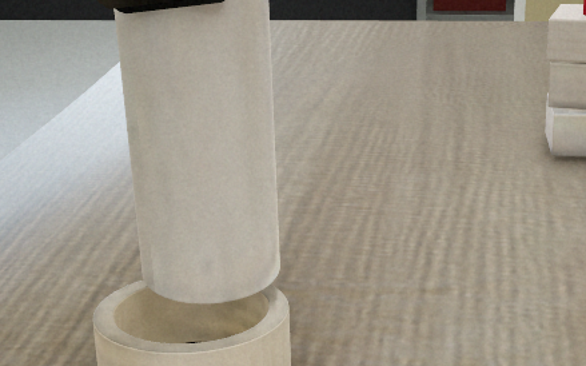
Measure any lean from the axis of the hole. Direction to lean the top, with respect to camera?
Away from the camera.

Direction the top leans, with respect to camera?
Toward the camera.

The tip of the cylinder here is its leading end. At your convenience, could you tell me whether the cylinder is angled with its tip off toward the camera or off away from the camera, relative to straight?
Away

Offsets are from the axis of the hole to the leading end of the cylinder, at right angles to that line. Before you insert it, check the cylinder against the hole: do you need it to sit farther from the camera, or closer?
Closer

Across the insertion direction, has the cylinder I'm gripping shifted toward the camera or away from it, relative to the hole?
It has shifted away from the camera.

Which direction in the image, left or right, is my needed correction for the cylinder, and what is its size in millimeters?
Left, 5 mm

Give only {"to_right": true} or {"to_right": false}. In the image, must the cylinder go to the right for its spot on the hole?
{"to_right": false}

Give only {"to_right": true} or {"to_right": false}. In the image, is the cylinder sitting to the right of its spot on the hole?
{"to_right": true}
